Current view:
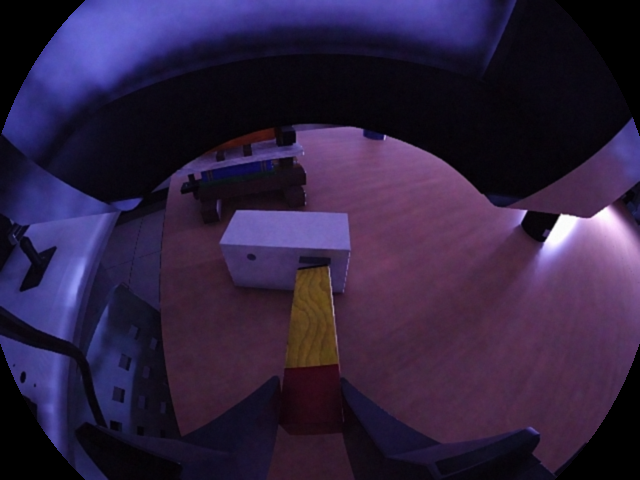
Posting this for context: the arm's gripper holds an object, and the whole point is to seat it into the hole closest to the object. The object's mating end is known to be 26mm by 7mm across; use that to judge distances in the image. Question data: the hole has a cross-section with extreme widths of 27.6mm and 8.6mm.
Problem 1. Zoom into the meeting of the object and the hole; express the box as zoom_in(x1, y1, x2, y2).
zoom_in(210, 210, 380, 380)
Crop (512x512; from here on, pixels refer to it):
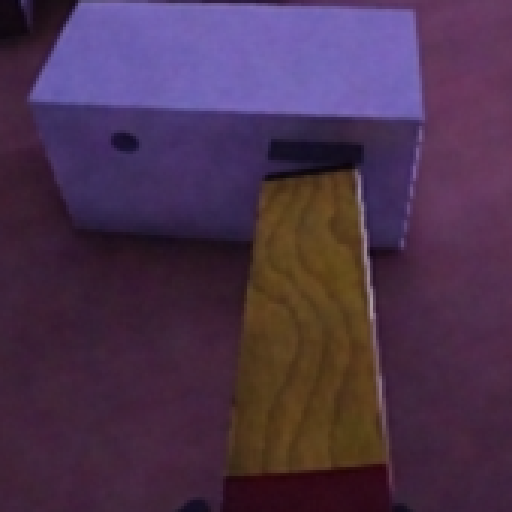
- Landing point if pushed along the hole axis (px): (311, 151)
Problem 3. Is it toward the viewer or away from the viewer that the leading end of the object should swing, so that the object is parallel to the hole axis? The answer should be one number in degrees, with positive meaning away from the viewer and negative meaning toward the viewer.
-15.8
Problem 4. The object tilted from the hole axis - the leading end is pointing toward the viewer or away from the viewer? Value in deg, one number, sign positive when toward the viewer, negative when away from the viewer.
-15.8
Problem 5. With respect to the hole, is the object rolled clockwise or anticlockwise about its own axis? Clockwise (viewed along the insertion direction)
Anticlockwise
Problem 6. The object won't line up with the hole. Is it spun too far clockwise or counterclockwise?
It's spun 9.8° too far counterclockwise.
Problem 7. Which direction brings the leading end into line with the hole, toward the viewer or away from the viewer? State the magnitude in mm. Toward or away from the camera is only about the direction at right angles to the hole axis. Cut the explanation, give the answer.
0 mm
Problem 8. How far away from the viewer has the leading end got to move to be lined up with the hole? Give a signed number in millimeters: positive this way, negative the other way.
0
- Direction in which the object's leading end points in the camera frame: [-0.03, -0.44, 0.90]
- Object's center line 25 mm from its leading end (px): (310, 224)
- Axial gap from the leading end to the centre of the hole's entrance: 7 mm
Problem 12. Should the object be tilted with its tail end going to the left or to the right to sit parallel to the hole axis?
Left
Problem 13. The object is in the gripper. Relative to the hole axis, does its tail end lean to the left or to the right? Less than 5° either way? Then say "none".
none
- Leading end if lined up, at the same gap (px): (313, 170)
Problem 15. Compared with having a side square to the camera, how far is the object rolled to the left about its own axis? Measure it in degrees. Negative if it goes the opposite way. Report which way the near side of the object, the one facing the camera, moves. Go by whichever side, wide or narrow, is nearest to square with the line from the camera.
9.4
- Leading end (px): (310, 169)
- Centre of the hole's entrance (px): (315, 152)
